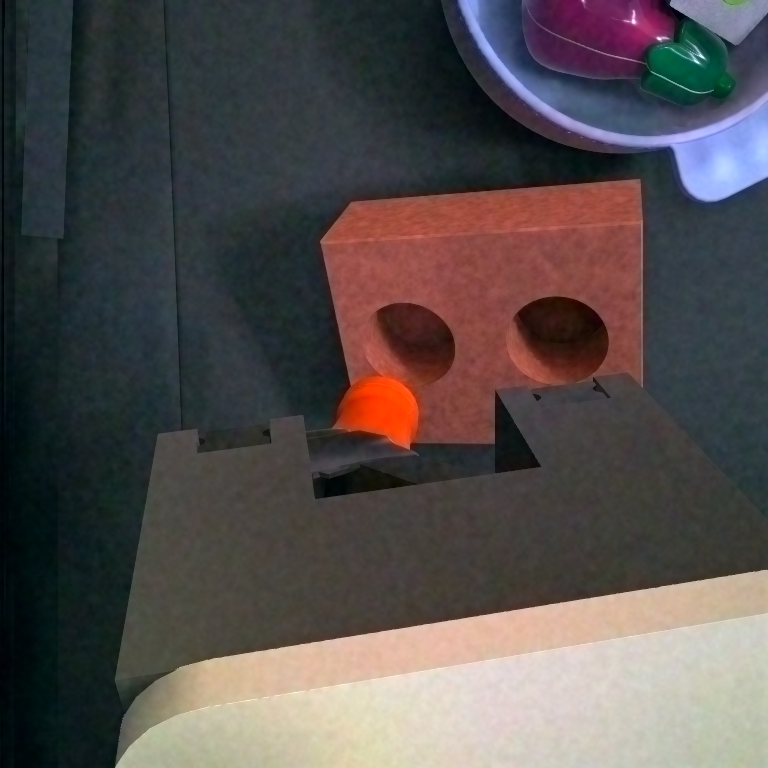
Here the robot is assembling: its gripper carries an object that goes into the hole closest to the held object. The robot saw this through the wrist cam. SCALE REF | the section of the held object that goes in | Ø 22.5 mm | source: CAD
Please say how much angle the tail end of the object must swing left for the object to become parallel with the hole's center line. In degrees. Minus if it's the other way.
3
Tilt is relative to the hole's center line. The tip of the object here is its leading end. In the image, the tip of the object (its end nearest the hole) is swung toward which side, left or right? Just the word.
left
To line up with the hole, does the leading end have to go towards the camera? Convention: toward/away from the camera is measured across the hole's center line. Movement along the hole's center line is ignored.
no
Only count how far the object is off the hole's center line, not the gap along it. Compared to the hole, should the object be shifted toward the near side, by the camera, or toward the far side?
Toward the far side, 1.8 mm.
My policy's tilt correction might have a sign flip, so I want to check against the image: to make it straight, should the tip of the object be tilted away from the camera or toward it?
The tip should be tilted toward the camera.
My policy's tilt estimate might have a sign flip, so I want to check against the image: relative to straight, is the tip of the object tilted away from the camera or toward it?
The tip is tilted away from the camera.
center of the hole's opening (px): (408,345)
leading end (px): (380,409)
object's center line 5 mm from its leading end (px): (377,419)
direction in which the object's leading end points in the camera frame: [0.15, -0.46, 0.88]
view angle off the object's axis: 31 deg
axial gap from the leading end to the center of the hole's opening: 36.7 mm
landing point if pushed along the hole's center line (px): (410,341)
